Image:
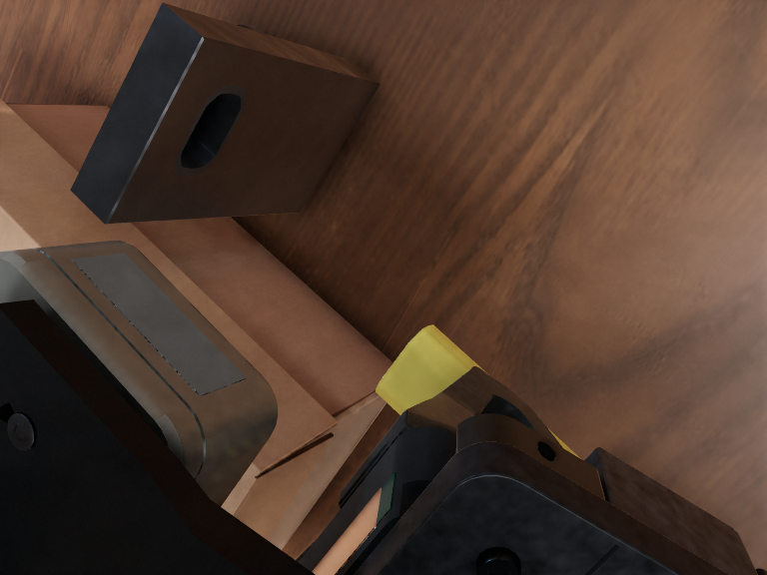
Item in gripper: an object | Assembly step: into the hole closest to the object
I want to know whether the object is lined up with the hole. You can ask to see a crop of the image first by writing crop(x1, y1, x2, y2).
crop(70, 20, 480, 430)
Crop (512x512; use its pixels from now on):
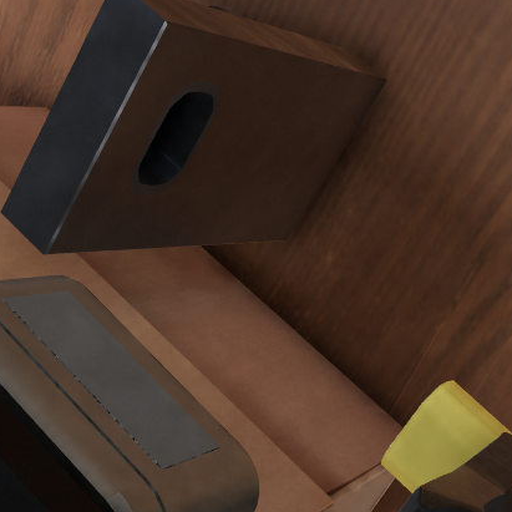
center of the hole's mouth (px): (176, 139)
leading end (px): (416, 421)
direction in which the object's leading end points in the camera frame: [-0.72, -0.64, 0.28]
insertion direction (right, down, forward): [-0.72, -0.64, 0.27]
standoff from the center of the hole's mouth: 87.6 mm
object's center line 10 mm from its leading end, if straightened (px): (450, 452)
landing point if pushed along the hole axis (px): (152, 181)
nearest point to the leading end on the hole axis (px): (447, 380)
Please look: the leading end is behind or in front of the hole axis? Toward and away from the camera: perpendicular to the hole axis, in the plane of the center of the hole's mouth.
behind
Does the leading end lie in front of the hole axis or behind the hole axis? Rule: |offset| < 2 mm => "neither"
behind
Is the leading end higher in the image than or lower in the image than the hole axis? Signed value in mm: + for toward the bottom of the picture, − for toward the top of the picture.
11.1
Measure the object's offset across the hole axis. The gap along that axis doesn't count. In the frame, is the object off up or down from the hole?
down
